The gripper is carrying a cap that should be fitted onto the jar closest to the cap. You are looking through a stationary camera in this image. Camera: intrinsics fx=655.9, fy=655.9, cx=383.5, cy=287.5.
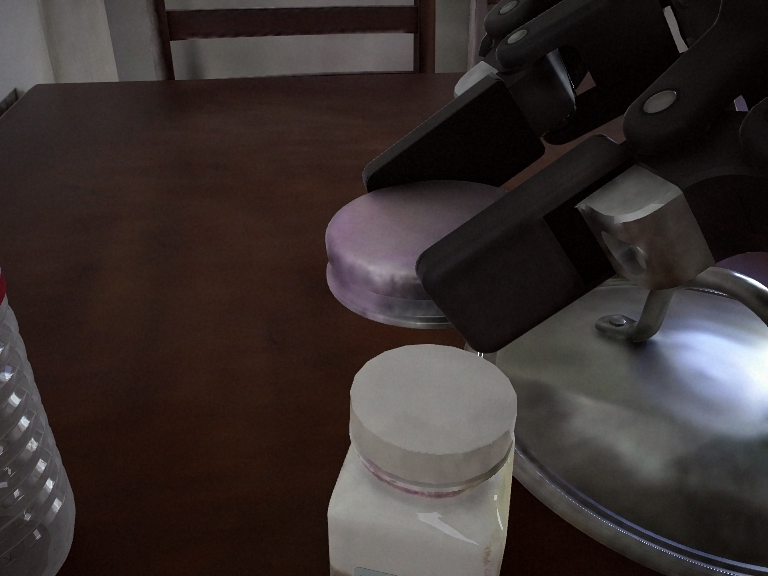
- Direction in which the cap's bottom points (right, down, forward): [0.07, 0.86, 0.51]
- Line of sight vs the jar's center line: 50 degrees
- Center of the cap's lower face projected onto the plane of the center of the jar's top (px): [425, 395]
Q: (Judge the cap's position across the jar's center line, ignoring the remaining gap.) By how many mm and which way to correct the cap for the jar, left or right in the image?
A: 1.7 mm right
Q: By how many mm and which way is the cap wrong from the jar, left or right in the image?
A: 1.7 mm left
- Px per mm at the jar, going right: 4.3
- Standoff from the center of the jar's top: 3.38 cm
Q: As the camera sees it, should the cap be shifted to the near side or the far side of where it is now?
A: the far side
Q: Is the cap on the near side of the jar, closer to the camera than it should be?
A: Yes
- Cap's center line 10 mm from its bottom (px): [433, 223]
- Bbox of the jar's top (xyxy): [350, 343, 517, 454]
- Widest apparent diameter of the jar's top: 168 px
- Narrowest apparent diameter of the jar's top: 109 px
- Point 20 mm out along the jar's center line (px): [439, 321]
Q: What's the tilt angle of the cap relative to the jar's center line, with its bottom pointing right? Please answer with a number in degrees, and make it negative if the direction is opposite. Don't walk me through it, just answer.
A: +6
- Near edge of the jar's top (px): [429, 454]
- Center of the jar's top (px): [433, 393]
